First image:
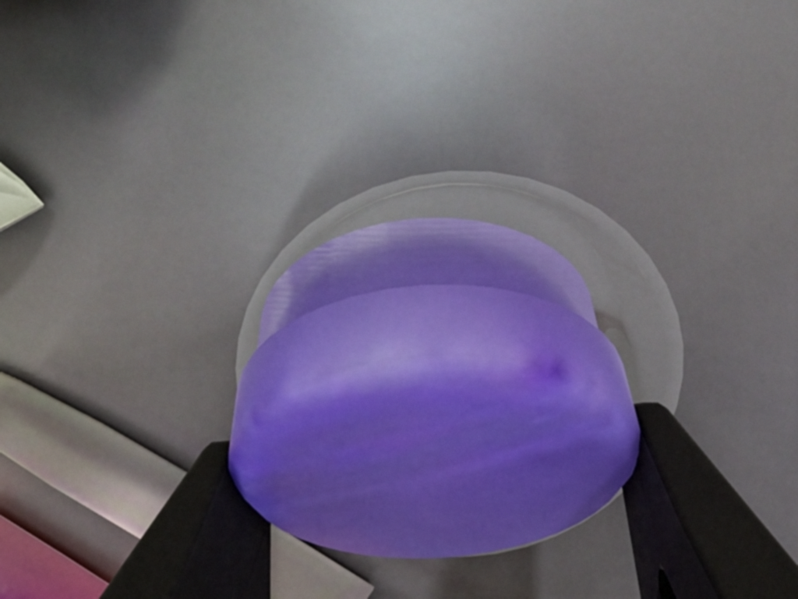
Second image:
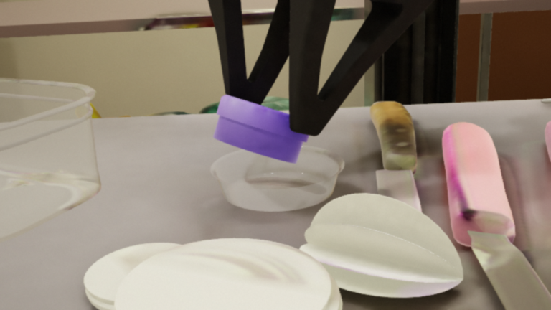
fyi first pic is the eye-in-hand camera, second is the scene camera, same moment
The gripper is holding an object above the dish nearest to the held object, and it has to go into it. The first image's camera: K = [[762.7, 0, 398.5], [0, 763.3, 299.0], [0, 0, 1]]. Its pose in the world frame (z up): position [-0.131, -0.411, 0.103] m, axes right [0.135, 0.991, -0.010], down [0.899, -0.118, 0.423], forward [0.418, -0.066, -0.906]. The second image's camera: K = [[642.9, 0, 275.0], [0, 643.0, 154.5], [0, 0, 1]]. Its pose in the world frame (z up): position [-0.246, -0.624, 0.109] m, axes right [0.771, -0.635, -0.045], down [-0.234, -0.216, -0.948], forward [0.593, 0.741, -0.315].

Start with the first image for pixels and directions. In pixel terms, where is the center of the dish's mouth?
(458, 386)

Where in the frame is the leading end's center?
(426, 335)

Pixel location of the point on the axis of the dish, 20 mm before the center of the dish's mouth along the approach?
(469, 481)

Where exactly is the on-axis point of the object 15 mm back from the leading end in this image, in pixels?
(432, 452)

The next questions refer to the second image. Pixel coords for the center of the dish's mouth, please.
(277, 165)

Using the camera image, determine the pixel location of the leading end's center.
(254, 150)

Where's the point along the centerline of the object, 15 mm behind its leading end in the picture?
(265, 116)

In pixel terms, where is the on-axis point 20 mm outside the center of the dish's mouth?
(275, 122)

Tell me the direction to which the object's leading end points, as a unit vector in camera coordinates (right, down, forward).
[-0.30, 0.95, 0.06]

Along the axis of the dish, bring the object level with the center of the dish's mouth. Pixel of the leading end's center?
(256, 174)

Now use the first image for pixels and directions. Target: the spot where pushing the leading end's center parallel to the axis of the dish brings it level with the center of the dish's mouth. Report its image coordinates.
(424, 294)

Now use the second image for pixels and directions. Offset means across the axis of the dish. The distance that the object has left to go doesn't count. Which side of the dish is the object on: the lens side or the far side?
the lens side

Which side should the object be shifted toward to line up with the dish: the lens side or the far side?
the far side

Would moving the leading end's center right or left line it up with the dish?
Right

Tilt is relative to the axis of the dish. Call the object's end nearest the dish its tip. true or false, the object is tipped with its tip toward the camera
true

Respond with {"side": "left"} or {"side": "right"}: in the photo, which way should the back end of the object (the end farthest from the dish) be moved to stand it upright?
{"side": "left"}

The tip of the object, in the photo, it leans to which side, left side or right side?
left

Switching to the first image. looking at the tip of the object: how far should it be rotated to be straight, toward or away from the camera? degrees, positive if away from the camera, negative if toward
+25°

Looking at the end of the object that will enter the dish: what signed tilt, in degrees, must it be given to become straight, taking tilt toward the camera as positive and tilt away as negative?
-25°
